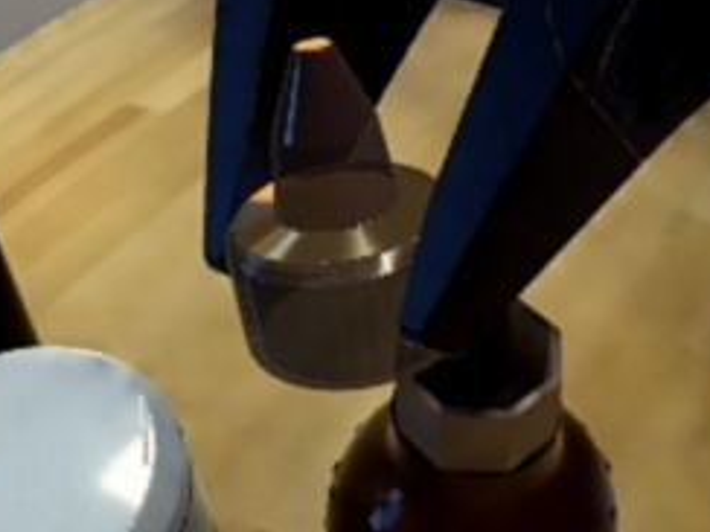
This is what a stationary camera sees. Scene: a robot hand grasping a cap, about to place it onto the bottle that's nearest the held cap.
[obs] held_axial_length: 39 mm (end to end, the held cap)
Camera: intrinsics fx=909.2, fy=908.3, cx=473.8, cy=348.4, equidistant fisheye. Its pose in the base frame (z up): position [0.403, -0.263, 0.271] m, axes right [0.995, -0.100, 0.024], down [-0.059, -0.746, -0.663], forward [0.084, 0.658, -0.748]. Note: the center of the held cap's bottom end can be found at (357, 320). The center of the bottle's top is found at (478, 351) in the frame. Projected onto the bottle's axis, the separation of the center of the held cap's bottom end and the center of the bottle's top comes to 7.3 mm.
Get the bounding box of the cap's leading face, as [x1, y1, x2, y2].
[247, 260, 471, 393]
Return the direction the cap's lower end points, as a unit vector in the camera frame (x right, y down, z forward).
[0.07, 0.79, 0.61]
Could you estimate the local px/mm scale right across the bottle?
7.1
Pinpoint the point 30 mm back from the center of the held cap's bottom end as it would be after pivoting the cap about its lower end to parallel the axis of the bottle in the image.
(340, 136)
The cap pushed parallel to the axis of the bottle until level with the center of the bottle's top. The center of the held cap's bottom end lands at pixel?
(361, 356)
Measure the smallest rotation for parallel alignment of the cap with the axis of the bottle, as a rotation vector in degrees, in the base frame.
[12, 4, 0]
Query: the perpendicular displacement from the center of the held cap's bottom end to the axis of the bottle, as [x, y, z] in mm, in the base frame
[16.6, -0.4, 0.0]
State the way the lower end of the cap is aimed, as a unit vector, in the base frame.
[0.07, -0.20, -0.98]
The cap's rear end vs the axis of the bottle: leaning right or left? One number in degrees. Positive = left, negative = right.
+5
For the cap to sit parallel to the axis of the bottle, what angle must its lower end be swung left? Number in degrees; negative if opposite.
+5
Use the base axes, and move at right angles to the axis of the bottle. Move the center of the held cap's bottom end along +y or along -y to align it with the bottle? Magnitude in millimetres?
-y, 0.4 mm
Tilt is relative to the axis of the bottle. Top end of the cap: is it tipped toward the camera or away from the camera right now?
away
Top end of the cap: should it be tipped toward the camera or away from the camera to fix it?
toward
